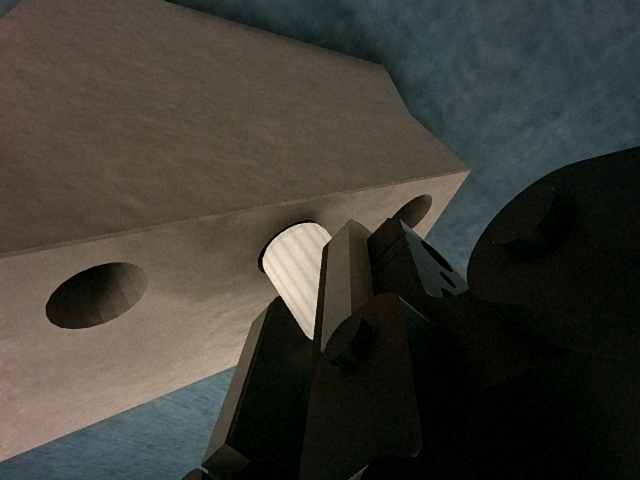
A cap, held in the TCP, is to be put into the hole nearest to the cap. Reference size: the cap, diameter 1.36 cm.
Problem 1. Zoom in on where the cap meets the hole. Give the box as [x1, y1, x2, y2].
[230, 170, 360, 300]
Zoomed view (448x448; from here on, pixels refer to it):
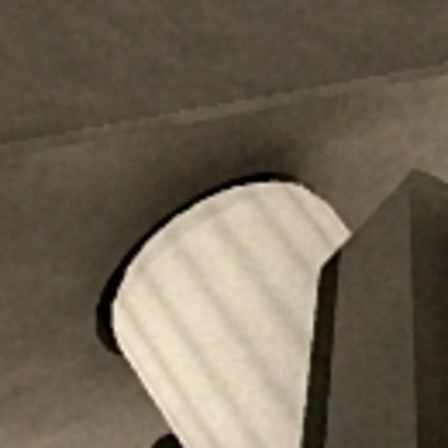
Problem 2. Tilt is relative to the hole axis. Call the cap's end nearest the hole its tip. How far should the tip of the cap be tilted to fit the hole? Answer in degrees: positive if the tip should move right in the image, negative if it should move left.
-2.2°
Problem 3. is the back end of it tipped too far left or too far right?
left
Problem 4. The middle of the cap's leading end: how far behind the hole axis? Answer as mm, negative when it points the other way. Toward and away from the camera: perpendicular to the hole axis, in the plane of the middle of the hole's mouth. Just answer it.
-2
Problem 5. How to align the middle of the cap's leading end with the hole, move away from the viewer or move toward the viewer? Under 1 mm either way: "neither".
Away
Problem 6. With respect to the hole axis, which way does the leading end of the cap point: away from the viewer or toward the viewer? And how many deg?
0.8 deg away
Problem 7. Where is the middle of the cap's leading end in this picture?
(211, 257)
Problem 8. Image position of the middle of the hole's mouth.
(208, 268)
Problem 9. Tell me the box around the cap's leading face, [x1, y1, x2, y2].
[102, 168, 314, 339]
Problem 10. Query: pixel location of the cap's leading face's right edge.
(312, 186)
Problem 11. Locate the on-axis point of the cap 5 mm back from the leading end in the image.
(257, 323)
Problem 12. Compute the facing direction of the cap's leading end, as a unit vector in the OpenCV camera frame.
[-0.52, -0.71, 0.47]
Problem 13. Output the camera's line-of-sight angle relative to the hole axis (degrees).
61.4
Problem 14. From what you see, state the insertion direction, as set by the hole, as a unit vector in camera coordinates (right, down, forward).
[-0.56, -0.69, 0.46]
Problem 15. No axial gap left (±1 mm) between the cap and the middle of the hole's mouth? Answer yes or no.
Yes
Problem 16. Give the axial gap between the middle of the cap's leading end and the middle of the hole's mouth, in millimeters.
0
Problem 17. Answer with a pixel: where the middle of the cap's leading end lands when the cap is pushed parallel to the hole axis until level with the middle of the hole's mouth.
(207, 251)
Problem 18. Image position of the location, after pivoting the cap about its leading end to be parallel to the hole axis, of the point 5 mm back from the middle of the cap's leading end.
(260, 322)
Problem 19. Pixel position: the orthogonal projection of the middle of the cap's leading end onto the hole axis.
(212, 273)
